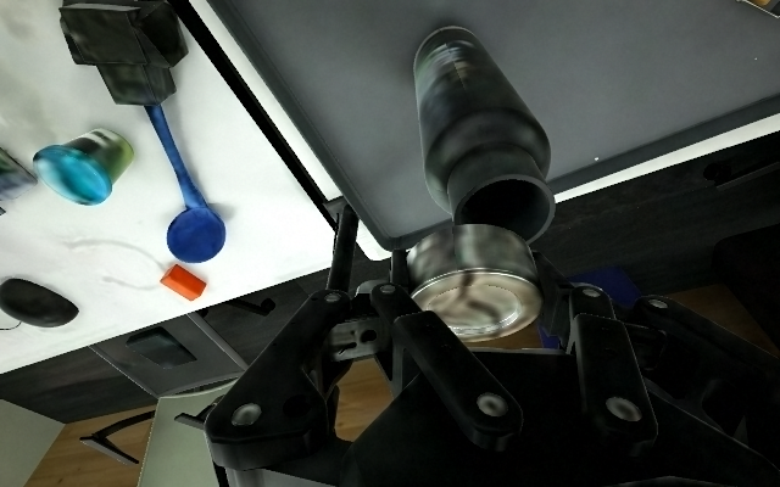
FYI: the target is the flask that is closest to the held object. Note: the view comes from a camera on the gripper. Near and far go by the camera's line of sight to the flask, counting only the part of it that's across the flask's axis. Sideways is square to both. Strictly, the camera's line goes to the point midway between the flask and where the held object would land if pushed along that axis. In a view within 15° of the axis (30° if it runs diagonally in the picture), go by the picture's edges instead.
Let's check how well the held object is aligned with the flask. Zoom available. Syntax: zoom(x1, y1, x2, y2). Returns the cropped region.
zoom(280, 120, 580, 420)
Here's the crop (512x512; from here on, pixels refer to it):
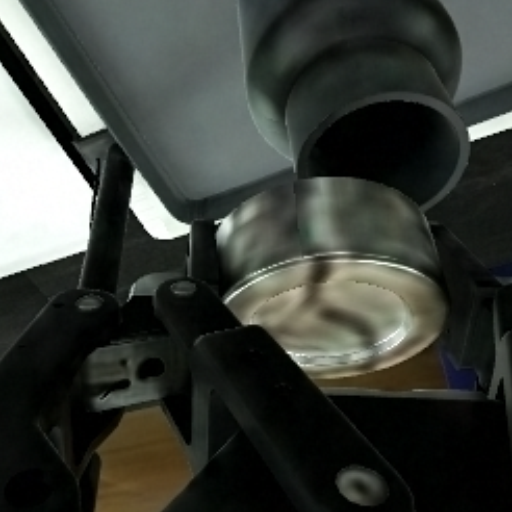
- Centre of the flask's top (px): [381, 165]
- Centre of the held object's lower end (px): [317, 250]
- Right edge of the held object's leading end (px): [428, 227]
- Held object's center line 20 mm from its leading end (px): [327, 315]
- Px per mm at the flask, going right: 3.7
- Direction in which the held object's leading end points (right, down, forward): [0.03, -0.75, 0.66]
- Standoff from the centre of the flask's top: 24.3 mm
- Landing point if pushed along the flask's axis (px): [305, 191]

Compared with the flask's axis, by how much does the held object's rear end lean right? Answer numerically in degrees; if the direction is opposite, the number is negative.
-3

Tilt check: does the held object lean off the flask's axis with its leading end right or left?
Right

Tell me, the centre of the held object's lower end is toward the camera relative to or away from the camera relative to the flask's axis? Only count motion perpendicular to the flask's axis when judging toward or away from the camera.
Away

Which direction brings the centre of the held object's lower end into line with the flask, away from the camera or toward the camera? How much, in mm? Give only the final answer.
Toward, 1.7 mm

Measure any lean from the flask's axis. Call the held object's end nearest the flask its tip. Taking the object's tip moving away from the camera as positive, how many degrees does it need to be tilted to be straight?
6°

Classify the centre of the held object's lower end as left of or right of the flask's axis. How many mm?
Left, 22.3 mm

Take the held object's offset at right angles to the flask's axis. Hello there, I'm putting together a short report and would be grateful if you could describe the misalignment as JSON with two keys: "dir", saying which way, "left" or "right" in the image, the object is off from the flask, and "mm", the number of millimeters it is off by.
{"dir": "left", "mm": 22.3}
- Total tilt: 7 deg
